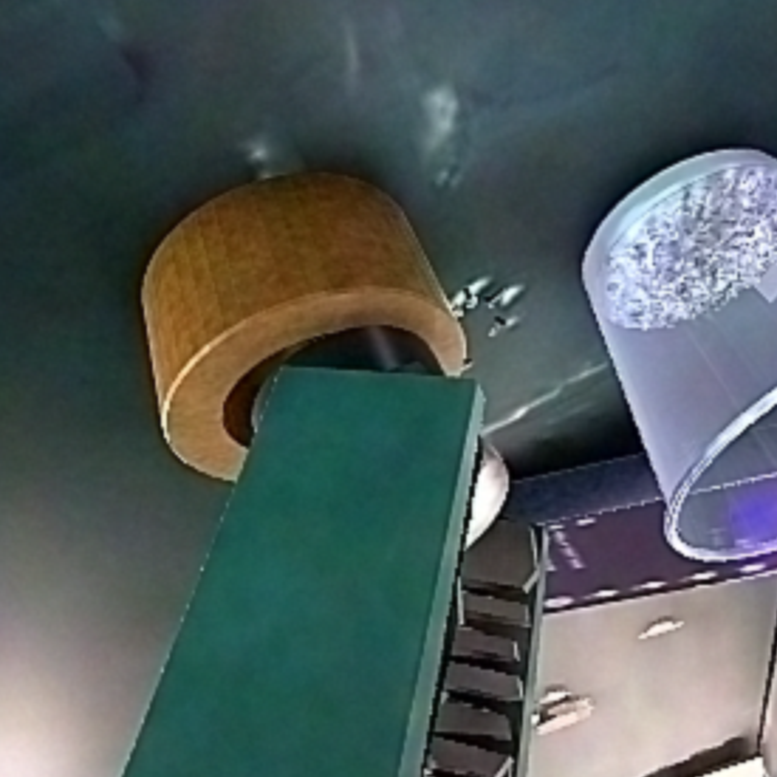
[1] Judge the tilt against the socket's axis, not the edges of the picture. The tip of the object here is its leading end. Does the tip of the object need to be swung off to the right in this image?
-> Yes.
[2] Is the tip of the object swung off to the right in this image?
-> No.
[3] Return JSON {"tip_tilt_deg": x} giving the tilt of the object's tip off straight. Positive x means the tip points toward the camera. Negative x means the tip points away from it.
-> {"tip_tilt_deg": -5.1}
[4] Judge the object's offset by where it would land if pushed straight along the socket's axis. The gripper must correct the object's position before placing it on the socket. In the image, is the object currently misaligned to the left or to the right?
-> To the right
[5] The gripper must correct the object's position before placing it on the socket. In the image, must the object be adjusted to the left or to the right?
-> To the left
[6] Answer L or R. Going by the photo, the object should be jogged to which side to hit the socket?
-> L
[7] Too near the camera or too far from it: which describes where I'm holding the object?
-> Too near the camera.
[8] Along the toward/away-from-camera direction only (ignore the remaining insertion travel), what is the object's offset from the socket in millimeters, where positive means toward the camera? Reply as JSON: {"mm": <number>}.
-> {"mm": 2.8}
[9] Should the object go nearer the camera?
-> No
